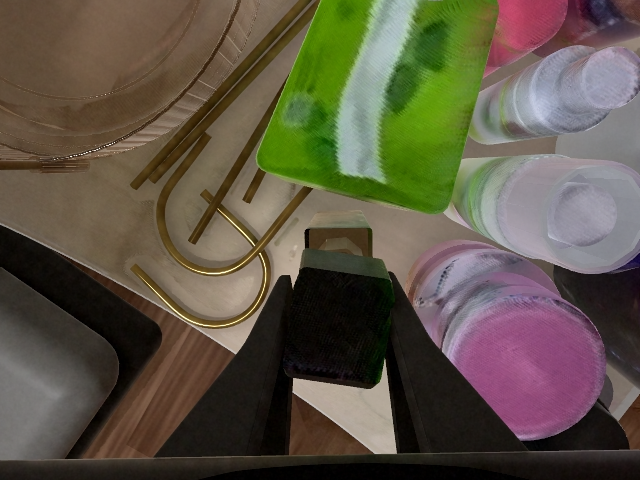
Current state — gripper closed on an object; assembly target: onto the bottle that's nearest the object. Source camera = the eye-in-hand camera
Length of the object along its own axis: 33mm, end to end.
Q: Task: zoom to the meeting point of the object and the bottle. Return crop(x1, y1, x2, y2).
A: crop(250, 190, 420, 360)
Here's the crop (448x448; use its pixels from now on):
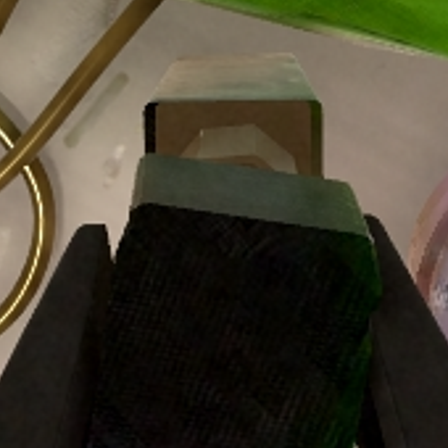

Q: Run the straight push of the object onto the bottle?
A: Yes. It's lined up and straight, so slide it straight on.

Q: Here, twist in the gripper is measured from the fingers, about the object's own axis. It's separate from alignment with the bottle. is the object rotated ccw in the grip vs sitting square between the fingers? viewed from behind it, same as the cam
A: no

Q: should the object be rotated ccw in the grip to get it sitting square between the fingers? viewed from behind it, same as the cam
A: yes
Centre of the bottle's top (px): (232, 225)
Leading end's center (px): (229, 285)
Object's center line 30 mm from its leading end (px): (231, 364)
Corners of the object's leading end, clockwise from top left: (138, 150), (356, 182), (317, 417), (105, 385)
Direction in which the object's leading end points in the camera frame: [0.03, -0.15, 0.99]

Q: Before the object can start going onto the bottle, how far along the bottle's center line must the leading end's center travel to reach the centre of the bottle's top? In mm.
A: Can't tell exactly from nearly end-on: roughly 22 to 43 mm. A side view would settle it.
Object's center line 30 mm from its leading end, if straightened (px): (226, 367)
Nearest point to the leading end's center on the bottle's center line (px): (230, 288)
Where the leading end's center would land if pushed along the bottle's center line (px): (231, 224)
